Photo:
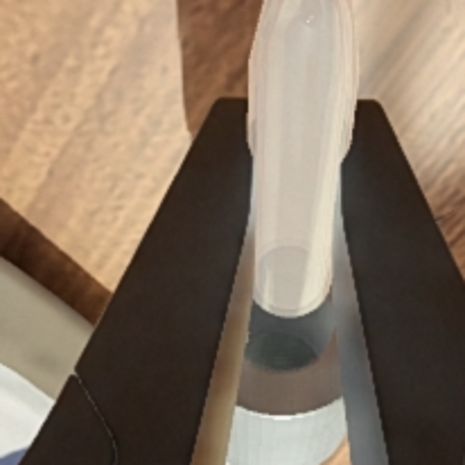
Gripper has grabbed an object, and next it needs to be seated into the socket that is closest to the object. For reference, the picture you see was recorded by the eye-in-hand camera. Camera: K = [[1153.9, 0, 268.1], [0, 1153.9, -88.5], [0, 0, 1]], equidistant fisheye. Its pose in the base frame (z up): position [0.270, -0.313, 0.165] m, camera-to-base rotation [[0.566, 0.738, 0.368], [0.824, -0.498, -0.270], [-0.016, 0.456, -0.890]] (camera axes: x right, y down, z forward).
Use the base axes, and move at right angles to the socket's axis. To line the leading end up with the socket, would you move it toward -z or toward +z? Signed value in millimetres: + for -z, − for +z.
-3.2
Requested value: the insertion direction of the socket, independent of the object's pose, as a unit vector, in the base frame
[0.73, -0.53, -0.43]
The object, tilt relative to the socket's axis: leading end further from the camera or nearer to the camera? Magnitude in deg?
1° further
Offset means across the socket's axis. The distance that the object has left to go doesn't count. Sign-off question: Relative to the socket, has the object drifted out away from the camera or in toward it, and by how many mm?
Out away from the camera, 3.6 mm
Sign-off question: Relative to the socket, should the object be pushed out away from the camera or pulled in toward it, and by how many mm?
In toward the camera, 3.6 mm
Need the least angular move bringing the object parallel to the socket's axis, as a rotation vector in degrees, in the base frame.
[-1, -1, 0]
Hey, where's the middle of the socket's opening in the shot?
x=281, y=321
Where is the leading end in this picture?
x=288, y=277
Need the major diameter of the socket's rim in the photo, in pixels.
106
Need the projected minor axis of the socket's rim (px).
98
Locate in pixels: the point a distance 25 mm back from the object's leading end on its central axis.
x=294, y=201
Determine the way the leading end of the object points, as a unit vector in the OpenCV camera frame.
[-0.01, 0.60, 0.80]
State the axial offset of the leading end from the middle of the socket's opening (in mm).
7.6
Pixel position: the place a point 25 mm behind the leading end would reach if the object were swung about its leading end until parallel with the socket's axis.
x=296, y=198
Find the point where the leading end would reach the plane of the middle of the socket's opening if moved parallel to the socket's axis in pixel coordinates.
x=287, y=296
